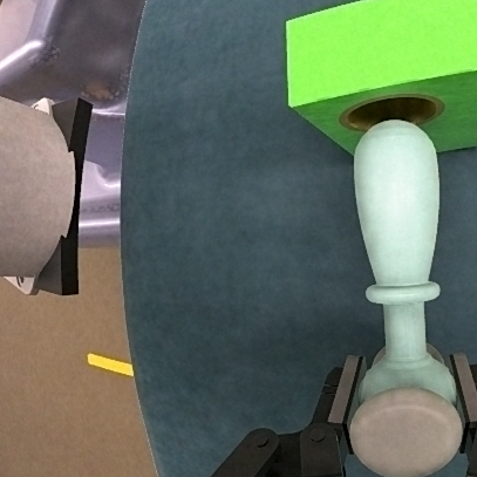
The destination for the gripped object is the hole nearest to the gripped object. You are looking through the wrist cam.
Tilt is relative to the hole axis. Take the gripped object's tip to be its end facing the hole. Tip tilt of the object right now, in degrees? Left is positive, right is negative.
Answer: -4°
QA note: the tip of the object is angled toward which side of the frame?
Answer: Right
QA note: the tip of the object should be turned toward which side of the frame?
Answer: Left
